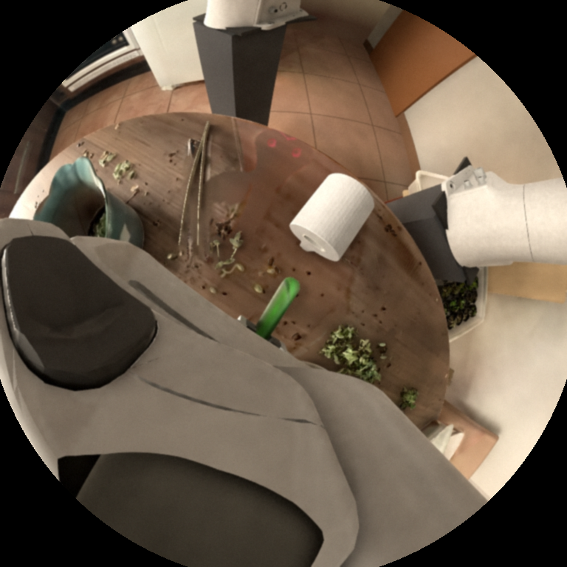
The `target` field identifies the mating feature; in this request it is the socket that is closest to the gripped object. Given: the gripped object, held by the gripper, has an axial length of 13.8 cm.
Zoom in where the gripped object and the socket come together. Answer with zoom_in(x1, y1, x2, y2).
zoom_in(220, 200, 360, 340)
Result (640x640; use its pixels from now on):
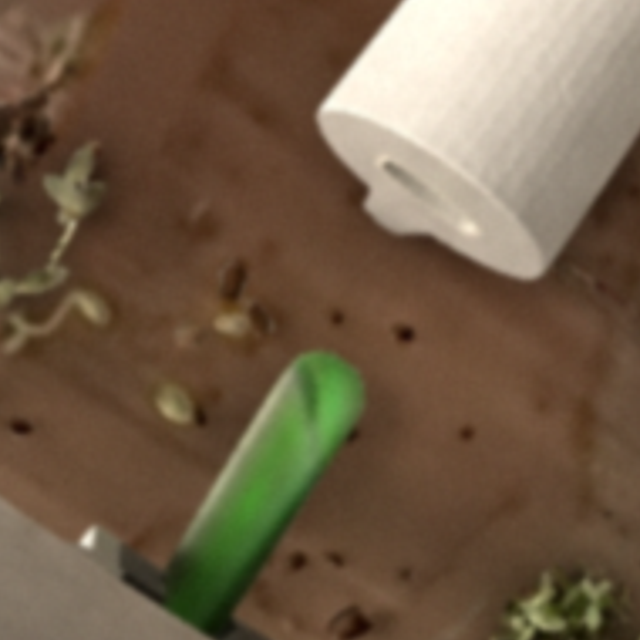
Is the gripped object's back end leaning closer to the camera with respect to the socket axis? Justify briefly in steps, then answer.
If it were straight, the gripped object would be seen about 87° from end-on
It's seen about 79° from end-on
Its back end leans 87 - 79 = 8° closer to the camera, so its leading end points farther from the camera
Answer: Yes
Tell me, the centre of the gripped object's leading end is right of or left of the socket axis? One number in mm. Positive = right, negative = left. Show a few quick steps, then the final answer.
Leading end at (342, 362), socket at (428, 196)
Gap along the axis ≈ 33.9 mm
Pushed straight in, it lands at (451, 211)
Its miss has a component of 27.7 px right
Scale that way ≈ 5.49 px/mm
Offset = 27.7 / 5.49 = 5.0 mm
Answer: 5.0
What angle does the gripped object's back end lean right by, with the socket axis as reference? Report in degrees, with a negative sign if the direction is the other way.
3
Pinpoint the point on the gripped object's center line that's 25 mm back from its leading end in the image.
(265, 480)
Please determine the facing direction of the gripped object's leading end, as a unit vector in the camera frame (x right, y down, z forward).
[0.54, -0.83, 0.15]
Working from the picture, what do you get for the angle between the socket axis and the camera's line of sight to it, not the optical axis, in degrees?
76
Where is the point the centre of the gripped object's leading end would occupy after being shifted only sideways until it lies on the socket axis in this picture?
(319, 345)
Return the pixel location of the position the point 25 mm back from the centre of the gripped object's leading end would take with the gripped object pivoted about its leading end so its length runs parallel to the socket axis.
(259, 475)
